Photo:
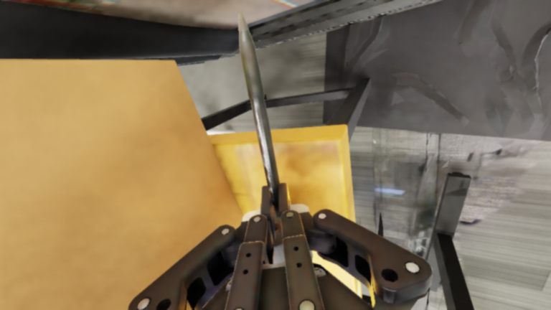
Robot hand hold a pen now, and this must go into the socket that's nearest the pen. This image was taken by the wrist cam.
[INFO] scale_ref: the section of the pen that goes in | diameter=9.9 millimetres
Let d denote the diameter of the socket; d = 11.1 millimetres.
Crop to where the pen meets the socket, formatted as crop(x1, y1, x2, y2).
crop(240, 170, 340, 270)
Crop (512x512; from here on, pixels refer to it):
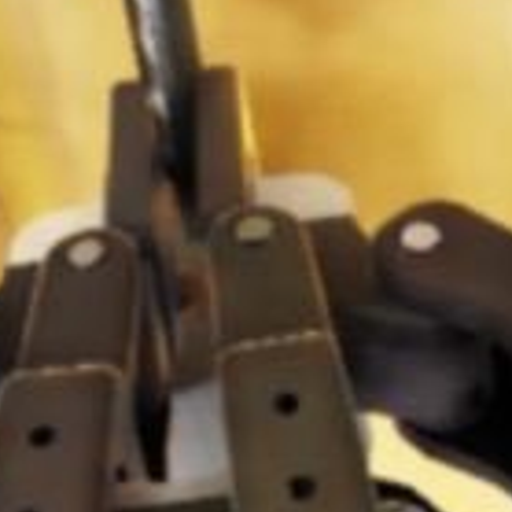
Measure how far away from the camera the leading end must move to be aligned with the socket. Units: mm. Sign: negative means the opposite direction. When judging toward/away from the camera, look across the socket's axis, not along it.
4.7
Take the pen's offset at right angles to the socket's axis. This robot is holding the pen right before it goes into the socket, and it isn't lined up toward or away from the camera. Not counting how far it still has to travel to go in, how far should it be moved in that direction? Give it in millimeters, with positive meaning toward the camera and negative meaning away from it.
-4.7 mm
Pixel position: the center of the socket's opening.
(171, 294)
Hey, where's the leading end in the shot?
(202, 231)
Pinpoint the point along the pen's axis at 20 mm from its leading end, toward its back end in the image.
(181, 120)
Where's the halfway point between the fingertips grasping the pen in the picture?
(186, 127)
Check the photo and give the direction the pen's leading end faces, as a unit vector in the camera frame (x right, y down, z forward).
[0.17, 0.93, 0.33]
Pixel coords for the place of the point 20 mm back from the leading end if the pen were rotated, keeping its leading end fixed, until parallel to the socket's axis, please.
(161, 123)
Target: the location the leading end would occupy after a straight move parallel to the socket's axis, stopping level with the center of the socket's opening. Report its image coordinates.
(225, 290)
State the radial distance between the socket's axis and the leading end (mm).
9.6
